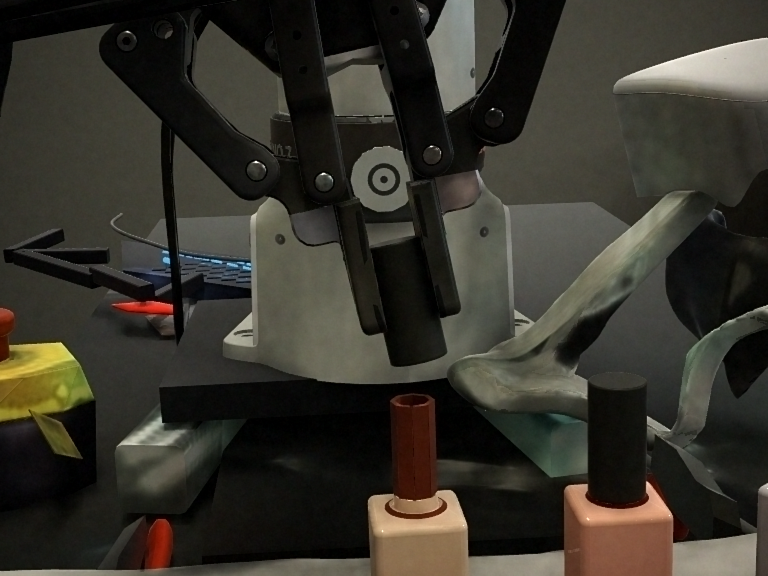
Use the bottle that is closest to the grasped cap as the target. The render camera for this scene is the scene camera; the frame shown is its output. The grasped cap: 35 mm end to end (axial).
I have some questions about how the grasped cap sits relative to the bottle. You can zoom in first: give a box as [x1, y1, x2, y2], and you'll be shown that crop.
[290, 210, 530, 450]
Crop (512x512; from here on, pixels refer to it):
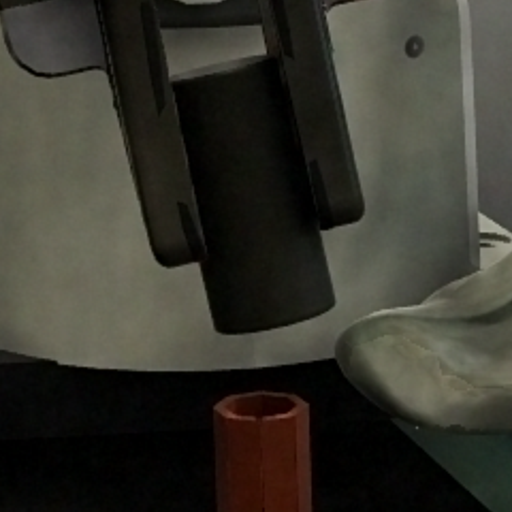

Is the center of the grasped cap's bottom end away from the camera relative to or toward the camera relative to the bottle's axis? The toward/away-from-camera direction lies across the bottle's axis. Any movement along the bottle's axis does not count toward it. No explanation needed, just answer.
away

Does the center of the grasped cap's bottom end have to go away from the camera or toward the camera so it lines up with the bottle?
toward

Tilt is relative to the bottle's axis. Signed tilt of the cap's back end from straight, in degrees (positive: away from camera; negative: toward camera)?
+6°

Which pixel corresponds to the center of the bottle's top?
(260, 405)

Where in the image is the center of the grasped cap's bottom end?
(275, 317)

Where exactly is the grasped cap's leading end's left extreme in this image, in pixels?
(214, 331)

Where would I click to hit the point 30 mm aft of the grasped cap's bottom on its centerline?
(226, 101)

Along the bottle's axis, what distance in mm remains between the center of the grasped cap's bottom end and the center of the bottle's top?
10.9 mm

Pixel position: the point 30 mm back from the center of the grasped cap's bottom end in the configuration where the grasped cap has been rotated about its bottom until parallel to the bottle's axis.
(268, 99)

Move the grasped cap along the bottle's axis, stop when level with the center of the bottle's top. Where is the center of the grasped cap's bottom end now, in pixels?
(278, 394)

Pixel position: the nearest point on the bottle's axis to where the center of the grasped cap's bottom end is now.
(258, 327)

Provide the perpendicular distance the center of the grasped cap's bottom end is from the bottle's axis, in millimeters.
5.3 mm
